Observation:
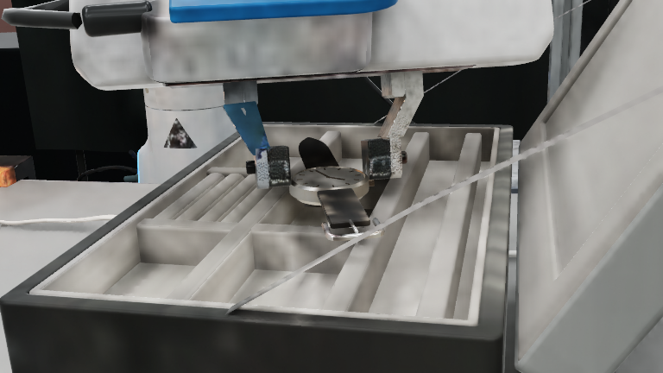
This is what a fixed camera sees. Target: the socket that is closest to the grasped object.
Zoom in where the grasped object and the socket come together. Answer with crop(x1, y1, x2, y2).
crop(210, 90, 430, 310)
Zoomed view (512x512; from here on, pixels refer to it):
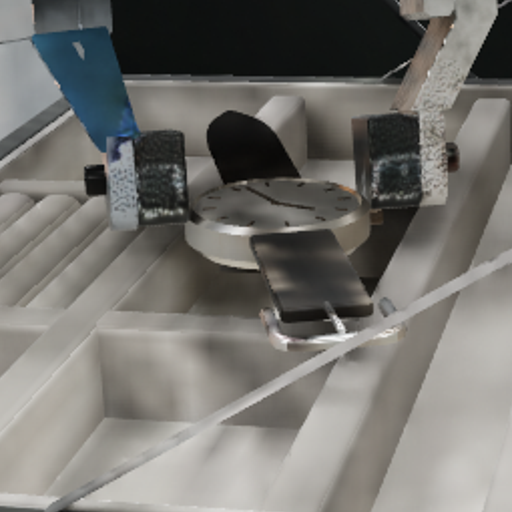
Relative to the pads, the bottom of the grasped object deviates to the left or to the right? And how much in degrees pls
0 degrees
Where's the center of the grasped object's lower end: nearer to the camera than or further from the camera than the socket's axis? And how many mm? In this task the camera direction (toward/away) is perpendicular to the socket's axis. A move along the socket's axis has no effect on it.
Nearer, 3.6 mm
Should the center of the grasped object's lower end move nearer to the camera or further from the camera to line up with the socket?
Further
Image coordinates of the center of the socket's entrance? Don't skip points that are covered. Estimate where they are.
[278, 251]
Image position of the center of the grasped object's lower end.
[278, 242]
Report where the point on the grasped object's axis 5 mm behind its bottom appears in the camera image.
[277, 217]
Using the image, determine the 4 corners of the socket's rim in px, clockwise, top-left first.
[214, 195], [421, 201], [358, 320], [110, 309]
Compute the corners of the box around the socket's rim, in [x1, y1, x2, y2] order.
[110, 195, 421, 320]
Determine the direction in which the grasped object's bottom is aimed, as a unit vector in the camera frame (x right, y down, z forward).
[0.03, 0.95, 0.31]
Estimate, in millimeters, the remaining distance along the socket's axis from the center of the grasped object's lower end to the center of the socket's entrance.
2.9 mm
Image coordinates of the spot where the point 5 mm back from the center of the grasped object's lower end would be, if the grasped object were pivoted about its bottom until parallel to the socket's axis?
[277, 217]
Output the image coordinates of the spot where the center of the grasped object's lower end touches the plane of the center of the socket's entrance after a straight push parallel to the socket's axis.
[278, 257]
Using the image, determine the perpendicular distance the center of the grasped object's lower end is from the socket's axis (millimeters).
3.6 mm
